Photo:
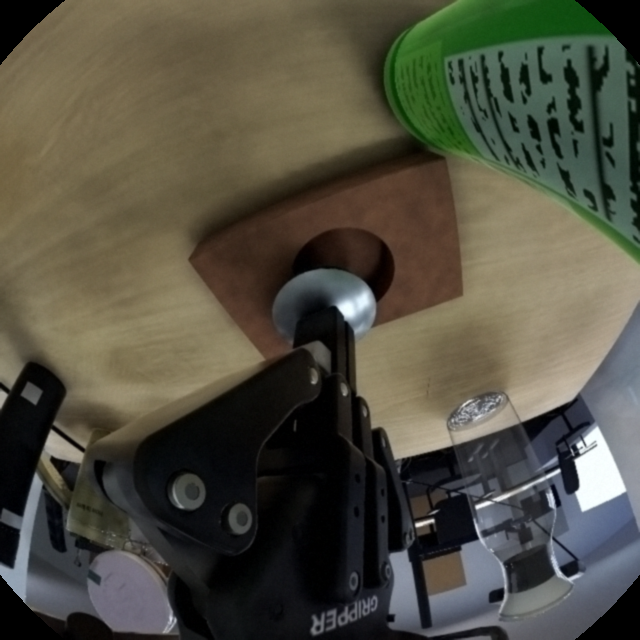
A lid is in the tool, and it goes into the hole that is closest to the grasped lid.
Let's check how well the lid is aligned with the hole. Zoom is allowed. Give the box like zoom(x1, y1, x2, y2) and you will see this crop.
zoom(210, 130, 430, 350)
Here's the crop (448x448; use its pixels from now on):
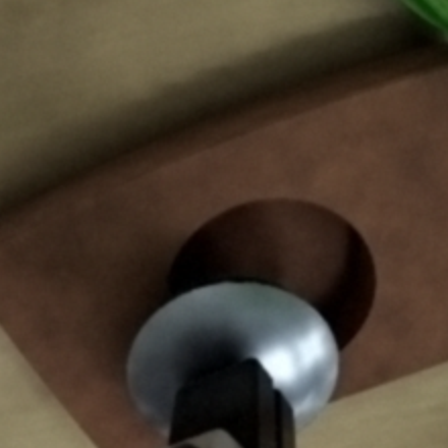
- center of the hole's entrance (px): (273, 296)
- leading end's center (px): (231, 357)
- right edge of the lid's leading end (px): (321, 339)
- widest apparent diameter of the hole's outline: 212 px
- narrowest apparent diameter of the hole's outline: 177 px
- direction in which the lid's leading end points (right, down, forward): [-0.07, -0.62, 0.78]
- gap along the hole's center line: 6.0 mm
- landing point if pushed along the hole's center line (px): (229, 342)
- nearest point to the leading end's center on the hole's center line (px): (276, 310)

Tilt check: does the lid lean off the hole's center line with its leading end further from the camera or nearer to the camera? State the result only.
further

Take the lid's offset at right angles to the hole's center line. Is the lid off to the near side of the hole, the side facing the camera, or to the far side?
far

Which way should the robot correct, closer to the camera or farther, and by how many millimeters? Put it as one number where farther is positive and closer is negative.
-11.3 mm
